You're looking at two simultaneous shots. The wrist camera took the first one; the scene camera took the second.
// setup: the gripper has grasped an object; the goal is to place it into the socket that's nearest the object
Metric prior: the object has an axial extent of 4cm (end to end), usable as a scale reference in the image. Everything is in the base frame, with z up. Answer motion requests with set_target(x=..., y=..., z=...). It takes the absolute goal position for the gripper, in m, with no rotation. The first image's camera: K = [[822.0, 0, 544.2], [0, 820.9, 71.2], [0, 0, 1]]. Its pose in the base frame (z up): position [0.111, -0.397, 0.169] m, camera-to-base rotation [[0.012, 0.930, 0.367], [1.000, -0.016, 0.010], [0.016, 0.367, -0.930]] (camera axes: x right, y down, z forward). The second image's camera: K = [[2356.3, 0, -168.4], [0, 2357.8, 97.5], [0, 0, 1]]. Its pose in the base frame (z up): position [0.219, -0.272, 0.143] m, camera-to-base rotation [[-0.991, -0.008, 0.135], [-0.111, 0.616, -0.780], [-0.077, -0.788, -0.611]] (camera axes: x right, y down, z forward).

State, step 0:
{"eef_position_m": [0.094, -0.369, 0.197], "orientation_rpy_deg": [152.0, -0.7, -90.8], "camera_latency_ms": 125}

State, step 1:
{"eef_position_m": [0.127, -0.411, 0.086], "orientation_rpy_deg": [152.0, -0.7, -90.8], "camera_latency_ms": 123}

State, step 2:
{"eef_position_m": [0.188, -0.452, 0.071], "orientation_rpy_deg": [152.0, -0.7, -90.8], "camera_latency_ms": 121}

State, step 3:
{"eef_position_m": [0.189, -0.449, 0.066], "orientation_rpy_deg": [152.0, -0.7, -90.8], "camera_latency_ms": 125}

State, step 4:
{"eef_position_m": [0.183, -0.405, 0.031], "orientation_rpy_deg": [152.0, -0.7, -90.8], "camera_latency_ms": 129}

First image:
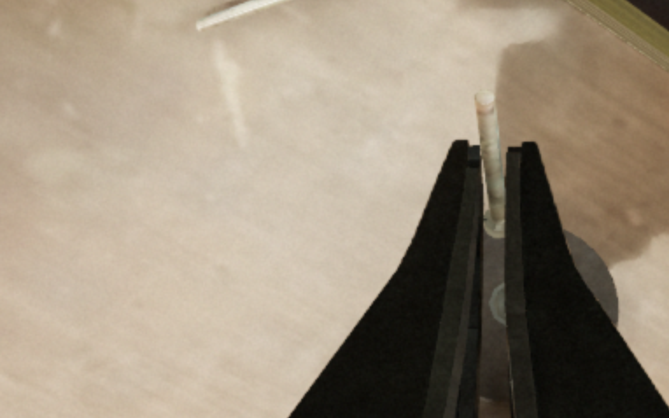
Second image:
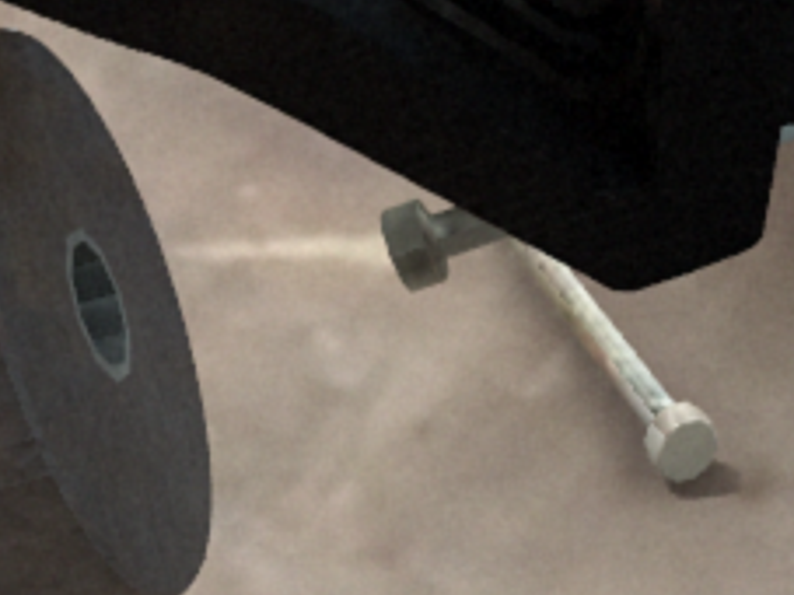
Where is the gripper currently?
[0.183, -0.405, 0.031]
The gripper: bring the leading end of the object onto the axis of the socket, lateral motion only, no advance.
set_target(x=0.185, y=-0.402, z=0.036)
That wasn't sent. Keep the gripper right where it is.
set_target(x=0.183, y=-0.405, z=0.031)
